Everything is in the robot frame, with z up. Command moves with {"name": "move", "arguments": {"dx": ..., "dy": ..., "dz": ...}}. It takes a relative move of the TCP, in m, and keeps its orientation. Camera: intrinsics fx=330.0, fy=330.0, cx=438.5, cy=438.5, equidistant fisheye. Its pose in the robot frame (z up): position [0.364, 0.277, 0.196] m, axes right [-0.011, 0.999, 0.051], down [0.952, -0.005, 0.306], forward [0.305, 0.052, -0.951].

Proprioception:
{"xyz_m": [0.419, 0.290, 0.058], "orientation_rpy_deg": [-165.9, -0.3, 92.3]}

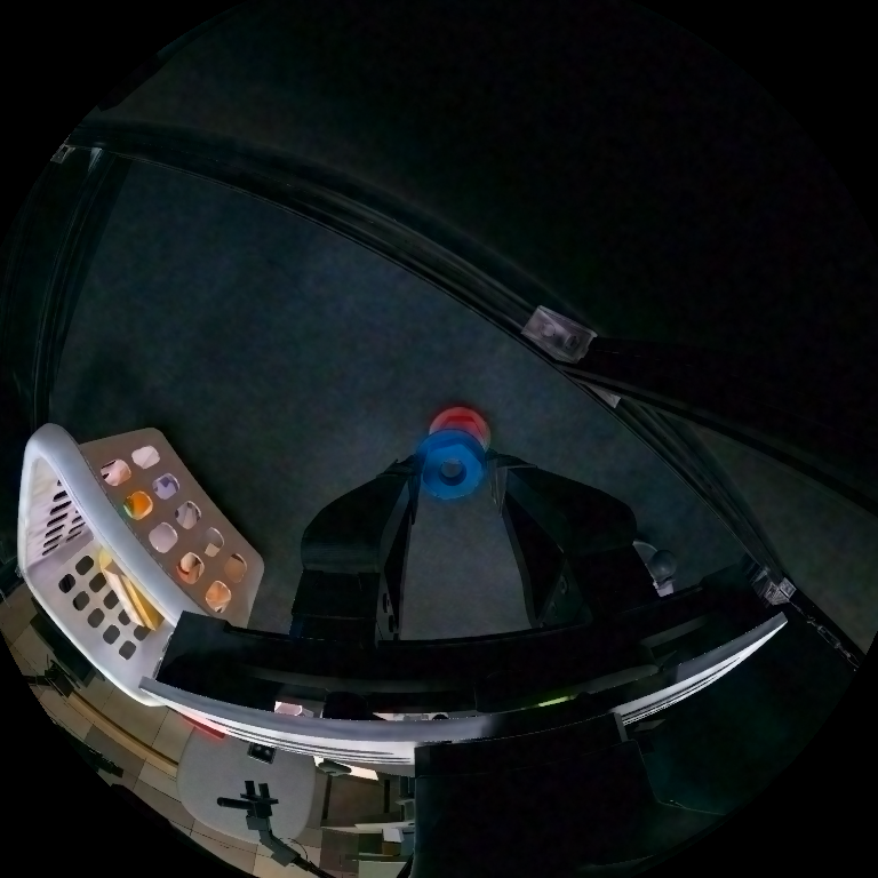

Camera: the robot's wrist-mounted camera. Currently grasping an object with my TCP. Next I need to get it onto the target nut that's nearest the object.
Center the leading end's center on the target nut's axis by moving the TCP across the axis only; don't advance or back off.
{"name": "move", "arguments": {"dx": -0.002, "dy": 0.008, "dz": 0.000}}
